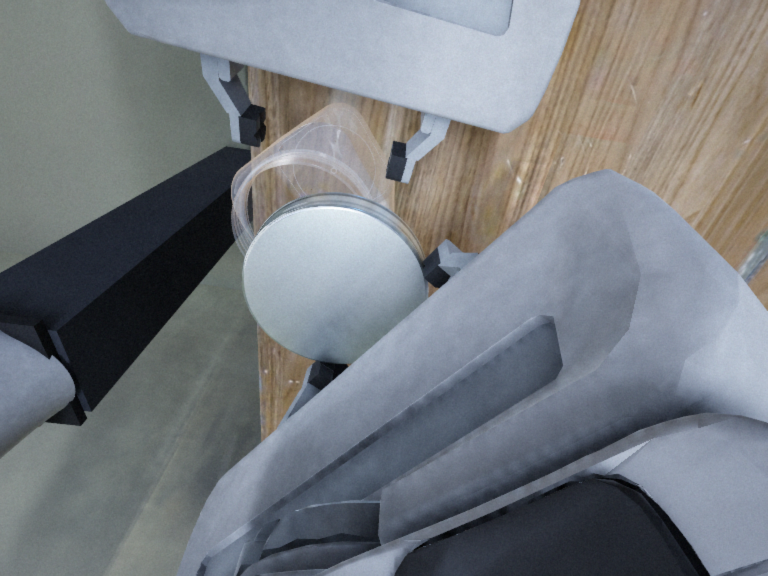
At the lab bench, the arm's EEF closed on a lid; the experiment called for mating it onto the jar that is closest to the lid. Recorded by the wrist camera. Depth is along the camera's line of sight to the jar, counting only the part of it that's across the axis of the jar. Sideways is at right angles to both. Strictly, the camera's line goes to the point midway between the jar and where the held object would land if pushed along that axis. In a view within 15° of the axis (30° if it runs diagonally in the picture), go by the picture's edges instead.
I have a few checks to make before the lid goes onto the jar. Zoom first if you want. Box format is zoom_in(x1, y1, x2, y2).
zoom_in(90, 70, 470, 450)
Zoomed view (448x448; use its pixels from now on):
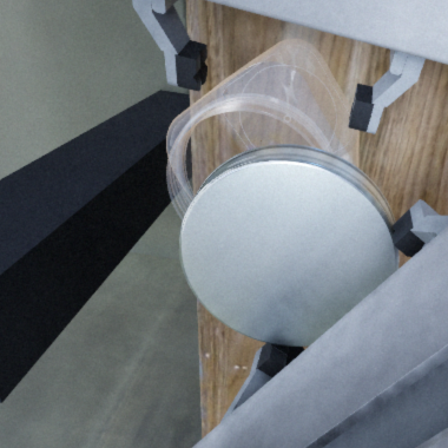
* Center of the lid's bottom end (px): [293, 245]
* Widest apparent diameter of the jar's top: 172 px
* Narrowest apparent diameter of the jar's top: 146 px
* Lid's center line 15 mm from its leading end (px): [288, 265]
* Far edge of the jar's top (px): [228, 256]
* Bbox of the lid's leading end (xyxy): [189, 143, 397, 326]
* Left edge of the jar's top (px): [166, 160]
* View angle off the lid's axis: 31°
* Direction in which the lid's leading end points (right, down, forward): [0.02, -0.52, 0.85]
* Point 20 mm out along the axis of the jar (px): [239, 212]
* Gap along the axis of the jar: 34 mm
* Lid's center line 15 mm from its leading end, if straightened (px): [288, 266]
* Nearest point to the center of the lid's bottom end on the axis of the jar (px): [231, 228]
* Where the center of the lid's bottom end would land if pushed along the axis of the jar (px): [302, 208]
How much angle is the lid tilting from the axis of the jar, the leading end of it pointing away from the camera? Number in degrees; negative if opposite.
1
